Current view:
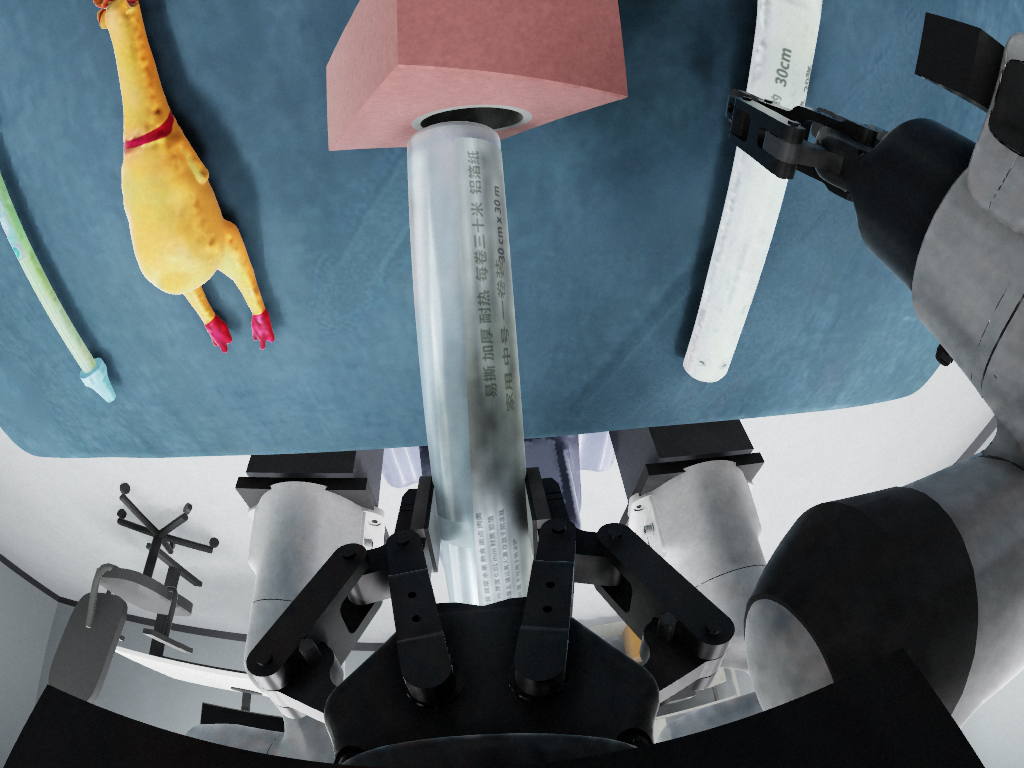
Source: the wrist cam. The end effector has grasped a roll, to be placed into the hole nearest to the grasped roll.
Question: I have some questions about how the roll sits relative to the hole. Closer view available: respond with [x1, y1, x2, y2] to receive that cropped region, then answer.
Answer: [210, 30, 740, 560]
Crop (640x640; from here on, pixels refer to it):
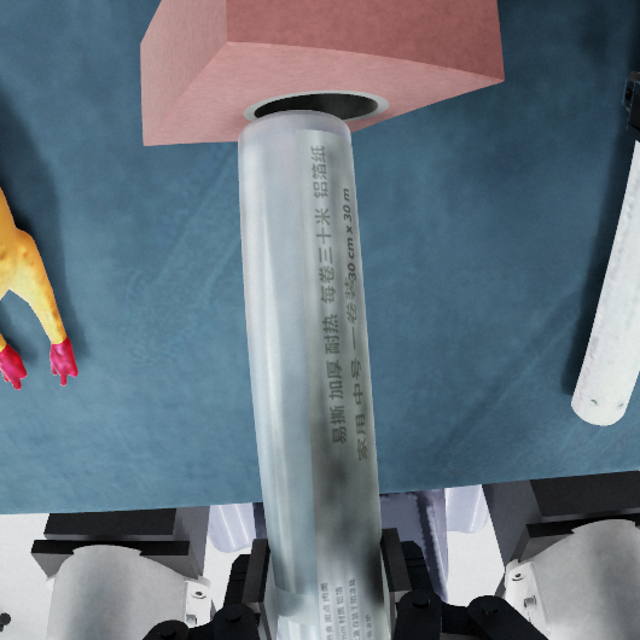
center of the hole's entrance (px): [316, 109]
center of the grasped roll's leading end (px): [293, 131]
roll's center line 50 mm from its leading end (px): [302, 270]
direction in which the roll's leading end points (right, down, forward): [-0.08, -0.99, -0.10]
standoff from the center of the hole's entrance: 0.0067 m

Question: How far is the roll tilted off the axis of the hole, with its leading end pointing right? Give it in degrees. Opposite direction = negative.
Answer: 0

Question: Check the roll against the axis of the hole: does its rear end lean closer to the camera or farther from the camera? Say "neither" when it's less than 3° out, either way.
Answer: closer

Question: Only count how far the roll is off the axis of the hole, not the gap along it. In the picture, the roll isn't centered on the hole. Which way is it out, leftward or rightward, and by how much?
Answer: Leftward, 8.1 mm

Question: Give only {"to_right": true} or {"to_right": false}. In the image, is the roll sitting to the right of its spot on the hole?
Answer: {"to_right": false}
